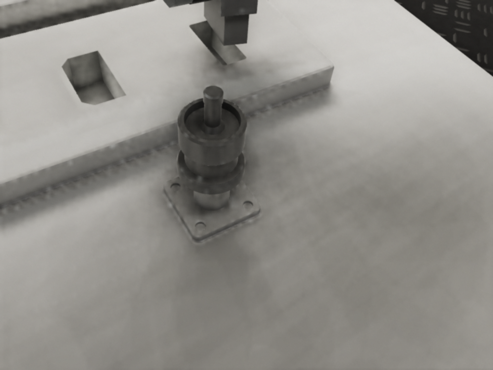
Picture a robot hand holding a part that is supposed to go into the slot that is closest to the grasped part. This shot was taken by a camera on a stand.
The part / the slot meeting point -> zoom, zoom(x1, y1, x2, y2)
zoom(170, 0, 290, 120)
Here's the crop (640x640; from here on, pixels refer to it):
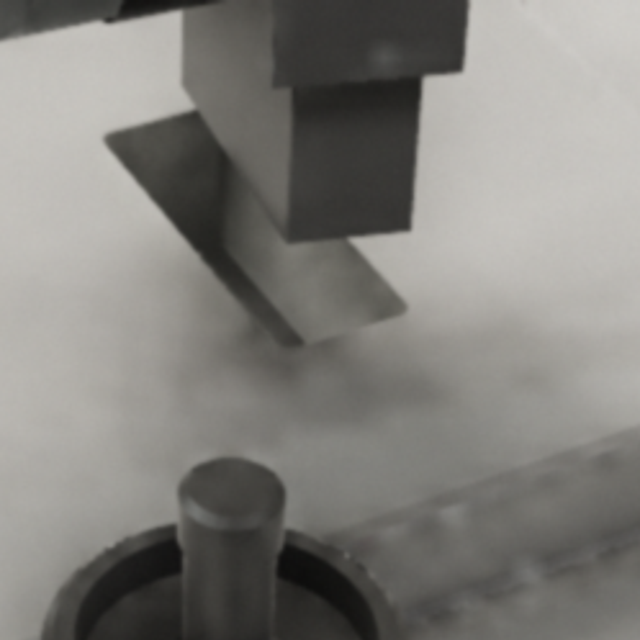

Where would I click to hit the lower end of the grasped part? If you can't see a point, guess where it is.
(291, 155)

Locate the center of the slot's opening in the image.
(251, 219)

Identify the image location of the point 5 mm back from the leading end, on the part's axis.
(295, 59)

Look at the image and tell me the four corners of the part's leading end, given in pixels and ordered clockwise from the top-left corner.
(180, 84), (296, 74), (411, 231), (286, 244)

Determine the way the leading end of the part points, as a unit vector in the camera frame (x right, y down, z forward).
[-0.07, 0.73, 0.68]

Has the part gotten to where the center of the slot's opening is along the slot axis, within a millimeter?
no

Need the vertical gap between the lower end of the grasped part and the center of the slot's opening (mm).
6.9 mm

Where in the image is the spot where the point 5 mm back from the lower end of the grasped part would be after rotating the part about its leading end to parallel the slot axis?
(296, 67)

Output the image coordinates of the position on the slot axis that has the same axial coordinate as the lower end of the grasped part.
(255, 107)

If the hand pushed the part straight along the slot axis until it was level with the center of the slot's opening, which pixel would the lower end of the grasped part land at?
(286, 267)

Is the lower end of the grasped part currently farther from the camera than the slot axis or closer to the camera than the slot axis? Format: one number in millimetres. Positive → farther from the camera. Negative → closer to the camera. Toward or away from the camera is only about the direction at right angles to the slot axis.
-4.0

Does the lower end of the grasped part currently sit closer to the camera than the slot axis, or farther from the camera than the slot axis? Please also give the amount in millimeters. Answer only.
closer, 4.0 mm

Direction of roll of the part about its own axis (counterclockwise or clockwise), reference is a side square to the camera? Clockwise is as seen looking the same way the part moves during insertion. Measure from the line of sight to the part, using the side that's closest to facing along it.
counterclockwise

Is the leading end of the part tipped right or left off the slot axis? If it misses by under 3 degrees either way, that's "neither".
neither

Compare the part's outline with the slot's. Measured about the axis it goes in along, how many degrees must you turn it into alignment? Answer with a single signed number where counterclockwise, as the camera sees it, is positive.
+12 degrees

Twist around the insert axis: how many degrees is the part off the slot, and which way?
12°, clockwise

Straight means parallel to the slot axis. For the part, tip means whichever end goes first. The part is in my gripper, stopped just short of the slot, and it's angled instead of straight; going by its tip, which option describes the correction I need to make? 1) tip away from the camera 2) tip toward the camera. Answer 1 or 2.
1

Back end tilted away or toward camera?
away

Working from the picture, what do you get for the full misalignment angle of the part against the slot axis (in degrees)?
9 degrees
